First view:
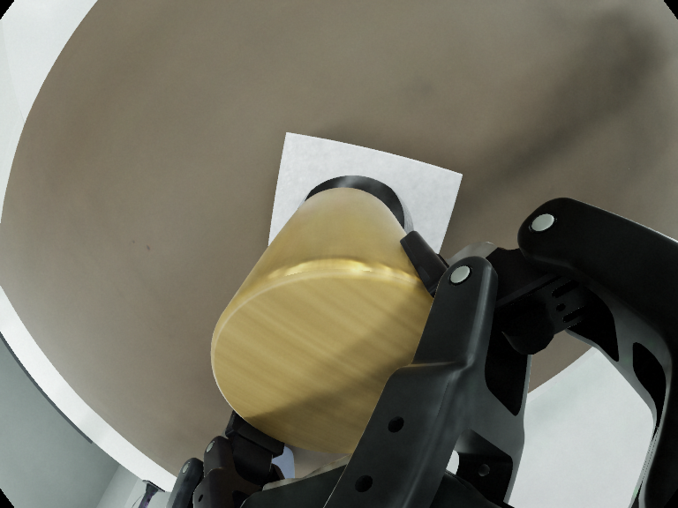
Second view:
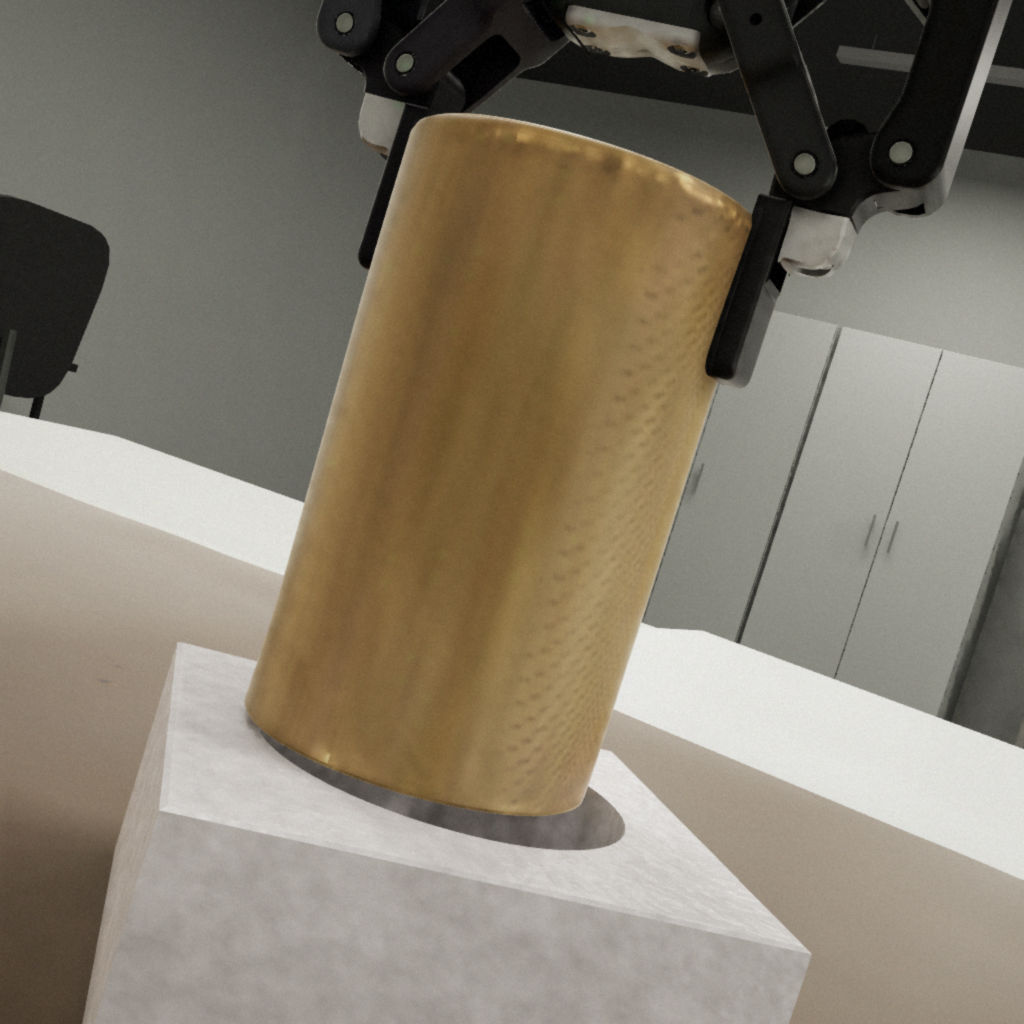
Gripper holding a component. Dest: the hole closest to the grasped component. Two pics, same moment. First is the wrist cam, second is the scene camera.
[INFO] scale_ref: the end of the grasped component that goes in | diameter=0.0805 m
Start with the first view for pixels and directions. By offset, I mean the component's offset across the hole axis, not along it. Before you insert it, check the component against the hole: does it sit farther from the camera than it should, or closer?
Farther
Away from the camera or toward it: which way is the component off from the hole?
away
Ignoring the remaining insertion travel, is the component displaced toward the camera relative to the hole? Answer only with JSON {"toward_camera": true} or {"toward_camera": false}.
{"toward_camera": false}
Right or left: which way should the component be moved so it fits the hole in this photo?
right
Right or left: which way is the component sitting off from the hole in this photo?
left
